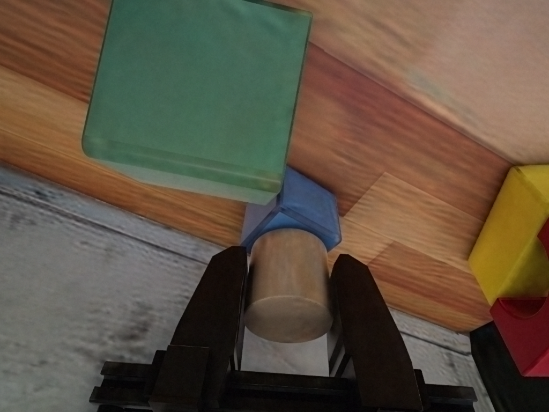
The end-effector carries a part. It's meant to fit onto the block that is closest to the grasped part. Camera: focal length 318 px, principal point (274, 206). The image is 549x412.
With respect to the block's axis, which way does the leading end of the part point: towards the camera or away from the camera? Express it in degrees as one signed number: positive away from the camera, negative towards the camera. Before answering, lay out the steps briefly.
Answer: Leading end at (288, 253)
20 mm back along its center line: (288, 298)
If it were straight, that would be at (287, 298)
The difference has a component of 0.0 px away from the camera
At about 1.65 px/mm, that's 0.0 / 1.65 = 0.0 mm
Its tail end leans asin(0.0 / 20) = 0° that way
Answer: 0
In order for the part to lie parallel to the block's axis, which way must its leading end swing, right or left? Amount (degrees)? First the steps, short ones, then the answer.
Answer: Leading end at (288, 253)
20 mm back along its center line: (288, 298)
If it were straight, that would be at (287, 298)
The difference has a component of 0.2 px right
At about 2.93 px/mm, that's 0.2 / 2.93 = 0.1 mm
Its tail end leans asin(0.1 / 20) = 0° that way
Answer: 0 degrees
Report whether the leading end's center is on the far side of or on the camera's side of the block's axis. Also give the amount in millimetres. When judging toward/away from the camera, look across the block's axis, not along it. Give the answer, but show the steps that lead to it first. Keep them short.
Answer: Leading end at (288, 253), block at (289, 246)
Gap along the axis ≈ 1.9 mm
Pushed straight on, it lands at (289, 250)
Its miss has a component of 4.0 px away from the camera
Scale that way ≈ 1.71 px/mm
Offset = 4.0 / 1.71 = 2.3 mm
Answer: far side, 2.3 mm
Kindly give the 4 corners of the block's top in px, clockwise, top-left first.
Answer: (277, 206), (343, 241), (298, 278), (237, 250)
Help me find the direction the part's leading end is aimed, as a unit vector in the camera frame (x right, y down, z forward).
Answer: [0.05, -0.66, 0.75]
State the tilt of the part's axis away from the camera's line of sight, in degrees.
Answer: 49 degrees
